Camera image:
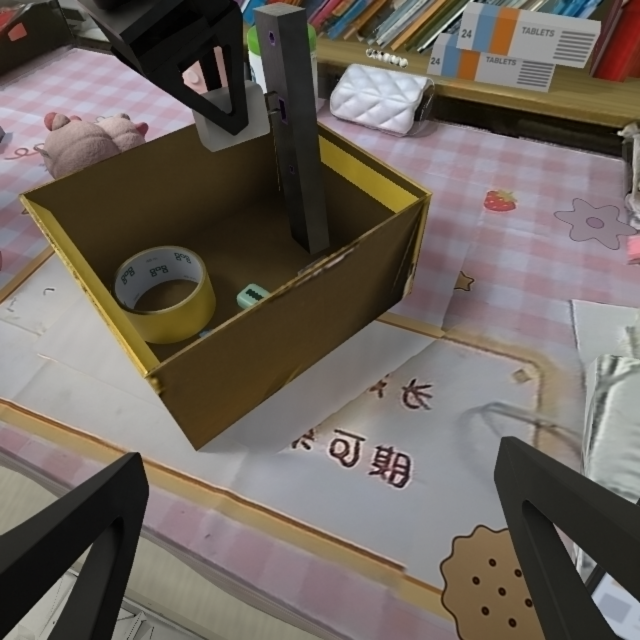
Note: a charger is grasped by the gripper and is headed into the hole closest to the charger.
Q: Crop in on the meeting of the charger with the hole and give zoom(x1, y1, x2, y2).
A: zoom(210, 40, 310, 140)
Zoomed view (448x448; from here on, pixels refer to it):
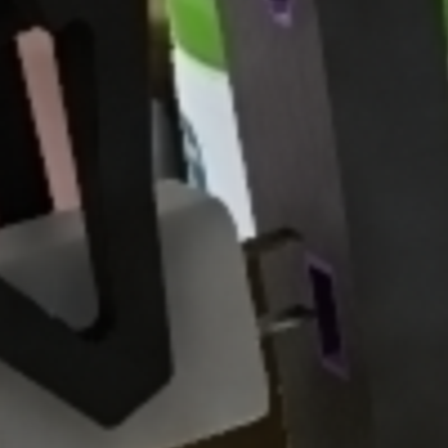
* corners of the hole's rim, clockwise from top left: (308, 263), (331, 275), (345, 370), (323, 357)
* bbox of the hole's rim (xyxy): [308, 263, 345, 370]
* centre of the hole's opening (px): (327, 317)
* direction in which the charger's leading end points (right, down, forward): [0.84, -0.44, 0.33]
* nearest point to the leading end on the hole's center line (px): (302, 325)
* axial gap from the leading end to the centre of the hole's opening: 5.0 mm
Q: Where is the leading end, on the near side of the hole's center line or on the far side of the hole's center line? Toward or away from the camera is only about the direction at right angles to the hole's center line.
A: near side
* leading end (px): (302, 272)
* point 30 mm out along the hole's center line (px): (176, 368)
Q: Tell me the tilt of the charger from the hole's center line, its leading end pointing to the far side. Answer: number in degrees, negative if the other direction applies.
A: +1
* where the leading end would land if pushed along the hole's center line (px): (327, 264)
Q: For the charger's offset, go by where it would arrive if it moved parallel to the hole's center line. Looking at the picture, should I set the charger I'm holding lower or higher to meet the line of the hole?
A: lower
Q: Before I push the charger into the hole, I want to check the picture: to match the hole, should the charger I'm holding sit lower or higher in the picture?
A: lower
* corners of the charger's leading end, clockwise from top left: (286, 225), (303, 232), (317, 319), (301, 311)
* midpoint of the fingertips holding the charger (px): (92, 376)
